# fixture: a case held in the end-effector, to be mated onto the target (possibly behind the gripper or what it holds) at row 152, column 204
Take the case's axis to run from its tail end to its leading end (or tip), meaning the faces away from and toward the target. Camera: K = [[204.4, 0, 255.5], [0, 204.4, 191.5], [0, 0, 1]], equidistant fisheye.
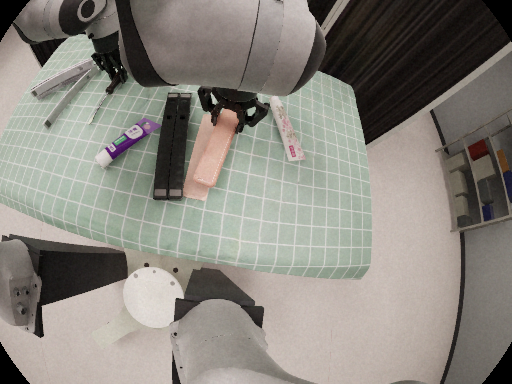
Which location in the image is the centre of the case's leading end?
(219, 144)
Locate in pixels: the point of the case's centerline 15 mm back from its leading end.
(220, 140)
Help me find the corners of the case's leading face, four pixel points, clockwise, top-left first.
(225, 107), (243, 114), (213, 189), (191, 182)
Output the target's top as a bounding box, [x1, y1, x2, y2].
[181, 113, 224, 201]
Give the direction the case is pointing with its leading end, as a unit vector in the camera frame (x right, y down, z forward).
[-0.24, 0.27, 0.93]
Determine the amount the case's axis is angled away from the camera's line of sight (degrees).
29°
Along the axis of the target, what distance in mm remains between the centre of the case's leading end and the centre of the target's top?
Can't tell exactly at this size: about 0 to 24 mm. A closer look would settle it.
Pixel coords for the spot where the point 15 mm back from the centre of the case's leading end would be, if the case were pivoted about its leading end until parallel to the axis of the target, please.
(220, 140)
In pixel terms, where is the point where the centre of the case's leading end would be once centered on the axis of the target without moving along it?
(204, 149)
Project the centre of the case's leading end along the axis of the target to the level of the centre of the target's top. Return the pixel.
(218, 148)
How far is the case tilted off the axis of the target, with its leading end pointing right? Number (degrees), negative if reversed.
2
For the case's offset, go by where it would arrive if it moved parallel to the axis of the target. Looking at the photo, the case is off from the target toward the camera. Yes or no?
No
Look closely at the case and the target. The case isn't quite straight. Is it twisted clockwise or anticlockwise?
clockwise
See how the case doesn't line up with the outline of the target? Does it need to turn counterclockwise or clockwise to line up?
counterclockwise
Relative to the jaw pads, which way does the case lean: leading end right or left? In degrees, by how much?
Unclear from this view: somewhere between 4° left and 24° right. A closer look or another angle would help.
